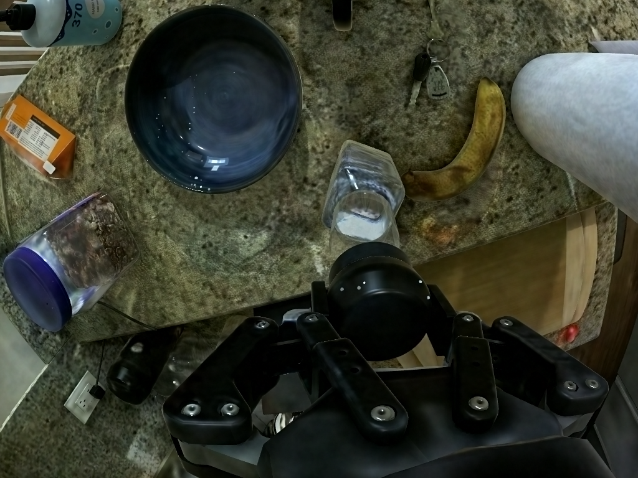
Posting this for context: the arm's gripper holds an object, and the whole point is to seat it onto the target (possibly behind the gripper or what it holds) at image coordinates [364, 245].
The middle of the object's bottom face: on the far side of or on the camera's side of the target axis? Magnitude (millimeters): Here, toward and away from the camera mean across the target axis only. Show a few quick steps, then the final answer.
Leading end at [371, 279], target at [364, 245]
Gap along the axis ≈ 27.1 mm
Pushed straight on, it lands at [369, 254]
Its miss has a component of 8.9 px away from the camera
Scale that way ≈ 1.39 px/mm
Offset = 8.9 / 1.39 = 6.4 mm
Answer: Far side, 6.4 mm
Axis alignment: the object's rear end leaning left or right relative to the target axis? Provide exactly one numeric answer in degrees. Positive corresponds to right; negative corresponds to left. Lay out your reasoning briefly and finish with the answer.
Leading end at [371, 279]
30 mm back along its center line: [378, 314]
If it were straight, that would be at [373, 315]
The difference has a component of 5.8 px right
At about 2.07 px/mm, that's 5.8 / 2.07 = 2.8 mm
Its rear end leans asin(2.8 / 30) = 5° that way, so its leading end points left
Answer: 5
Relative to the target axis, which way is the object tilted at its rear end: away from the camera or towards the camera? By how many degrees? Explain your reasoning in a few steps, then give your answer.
If it were straight, the object would be seen about 35° from end-on
It's seen about 35° from end-on
Its rear end leans 35 - 35 = 0°
Answer: 0°
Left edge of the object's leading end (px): [328, 283]
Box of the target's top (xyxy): [330, 214, 398, 274]
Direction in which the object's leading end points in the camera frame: [0.01, -0.45, 0.89]
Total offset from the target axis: 7.1 mm
